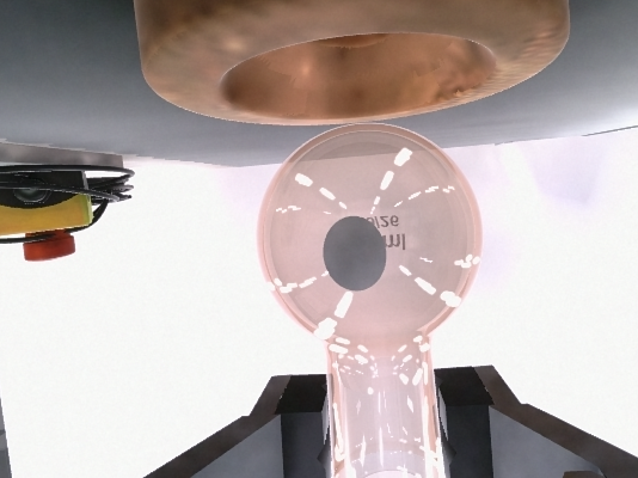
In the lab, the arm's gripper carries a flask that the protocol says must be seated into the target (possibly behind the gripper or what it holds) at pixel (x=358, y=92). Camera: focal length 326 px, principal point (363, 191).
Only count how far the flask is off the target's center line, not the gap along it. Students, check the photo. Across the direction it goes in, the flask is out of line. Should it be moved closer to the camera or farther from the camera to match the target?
Closer
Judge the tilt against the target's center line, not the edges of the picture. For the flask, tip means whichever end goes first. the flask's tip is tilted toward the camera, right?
no
